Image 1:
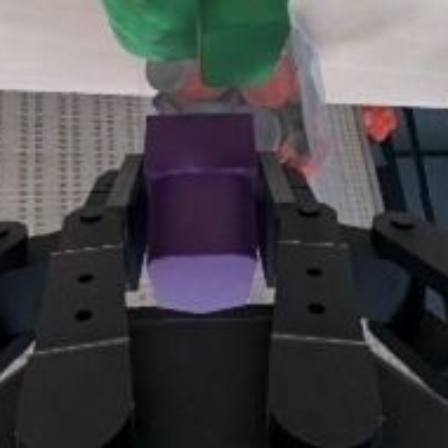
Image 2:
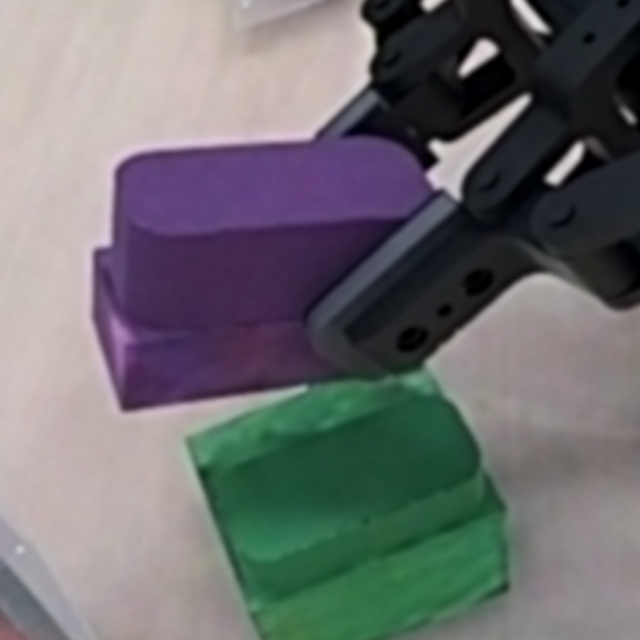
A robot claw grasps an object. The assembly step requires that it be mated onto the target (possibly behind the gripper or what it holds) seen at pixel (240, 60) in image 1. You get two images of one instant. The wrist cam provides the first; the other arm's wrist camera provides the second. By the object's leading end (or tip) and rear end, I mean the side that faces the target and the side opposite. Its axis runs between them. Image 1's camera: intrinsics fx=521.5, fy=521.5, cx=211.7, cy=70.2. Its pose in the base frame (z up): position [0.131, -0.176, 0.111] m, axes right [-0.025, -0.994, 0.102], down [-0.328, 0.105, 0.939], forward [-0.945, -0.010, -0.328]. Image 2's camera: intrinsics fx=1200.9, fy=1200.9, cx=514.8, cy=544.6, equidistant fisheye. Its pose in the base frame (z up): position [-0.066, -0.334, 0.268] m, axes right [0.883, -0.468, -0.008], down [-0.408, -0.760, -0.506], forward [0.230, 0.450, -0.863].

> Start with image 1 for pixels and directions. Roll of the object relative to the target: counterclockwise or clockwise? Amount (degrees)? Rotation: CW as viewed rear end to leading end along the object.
0 degrees
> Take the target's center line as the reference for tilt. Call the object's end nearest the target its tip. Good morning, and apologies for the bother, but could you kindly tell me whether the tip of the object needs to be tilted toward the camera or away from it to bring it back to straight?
Toward
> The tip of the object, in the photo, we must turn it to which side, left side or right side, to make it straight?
left
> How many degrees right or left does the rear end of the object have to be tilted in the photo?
3° right.
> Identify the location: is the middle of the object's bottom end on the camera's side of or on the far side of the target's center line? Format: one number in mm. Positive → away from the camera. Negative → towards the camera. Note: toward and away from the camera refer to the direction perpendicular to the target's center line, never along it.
8.6
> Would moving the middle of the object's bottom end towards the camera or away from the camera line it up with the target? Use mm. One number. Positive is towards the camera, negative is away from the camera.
8.6
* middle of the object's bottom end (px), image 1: [200, 165]
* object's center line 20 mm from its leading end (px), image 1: [201, 224]
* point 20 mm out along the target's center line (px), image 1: [248, 118]
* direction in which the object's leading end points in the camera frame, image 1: [-0.03, -0.79, 0.61]
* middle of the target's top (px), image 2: [347, 472]
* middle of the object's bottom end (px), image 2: [255, 342]
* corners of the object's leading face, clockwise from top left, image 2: [89, 315], [371, 283], [423, 372], [120, 414]
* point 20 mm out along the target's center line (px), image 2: [335, 418]
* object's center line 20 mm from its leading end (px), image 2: [266, 263]
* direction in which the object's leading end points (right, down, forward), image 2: [-0.25, 0.65, 0.72]
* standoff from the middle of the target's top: 31.9 mm
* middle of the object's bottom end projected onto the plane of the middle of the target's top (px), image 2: [281, 433]
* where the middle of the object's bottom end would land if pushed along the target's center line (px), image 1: [191, 74]
